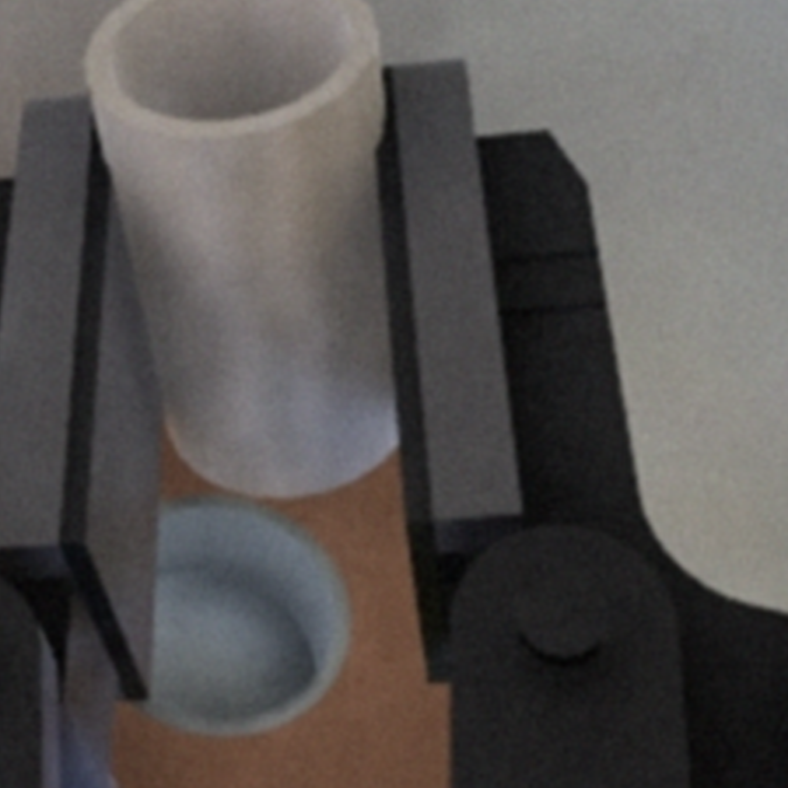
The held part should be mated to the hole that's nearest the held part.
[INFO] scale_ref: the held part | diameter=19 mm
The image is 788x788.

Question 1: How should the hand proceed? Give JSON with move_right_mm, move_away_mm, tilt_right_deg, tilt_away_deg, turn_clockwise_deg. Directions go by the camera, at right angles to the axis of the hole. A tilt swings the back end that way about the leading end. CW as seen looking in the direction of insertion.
{"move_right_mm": -2.0, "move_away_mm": -4.0, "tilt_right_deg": 16, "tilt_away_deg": -4, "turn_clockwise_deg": 0}
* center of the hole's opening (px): (216, 609)
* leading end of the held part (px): (290, 401)
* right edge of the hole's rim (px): (335, 638)
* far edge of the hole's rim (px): (240, 510)
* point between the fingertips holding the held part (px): (263, 232)
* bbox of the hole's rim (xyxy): [95, 506, 336, 722]
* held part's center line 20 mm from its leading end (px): (256, 205)
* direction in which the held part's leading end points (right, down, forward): [0.14, 0.75, 0.64]
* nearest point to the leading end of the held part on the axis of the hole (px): (254, 436)
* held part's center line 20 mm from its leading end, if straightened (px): (330, 230)
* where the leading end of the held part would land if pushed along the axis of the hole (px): (248, 575)
